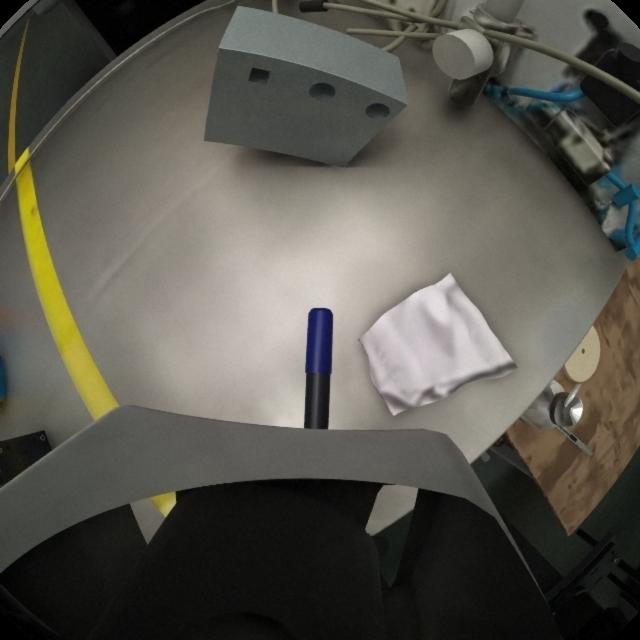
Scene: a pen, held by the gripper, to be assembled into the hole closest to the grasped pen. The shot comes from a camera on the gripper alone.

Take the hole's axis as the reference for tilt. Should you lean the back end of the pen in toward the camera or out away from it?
away
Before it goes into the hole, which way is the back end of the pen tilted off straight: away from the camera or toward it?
The back end is tilted 7.3° toward the camera.
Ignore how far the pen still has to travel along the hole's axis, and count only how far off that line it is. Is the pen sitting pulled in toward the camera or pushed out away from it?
Pushed out away from the camera, 6.8 mm.
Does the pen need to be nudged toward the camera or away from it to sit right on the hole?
Toward it
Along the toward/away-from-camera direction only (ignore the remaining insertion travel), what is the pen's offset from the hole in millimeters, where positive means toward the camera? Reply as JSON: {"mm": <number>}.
{"mm": -6.8}
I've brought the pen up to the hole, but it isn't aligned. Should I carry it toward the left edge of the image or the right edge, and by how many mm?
The left edge, 2.2 mm
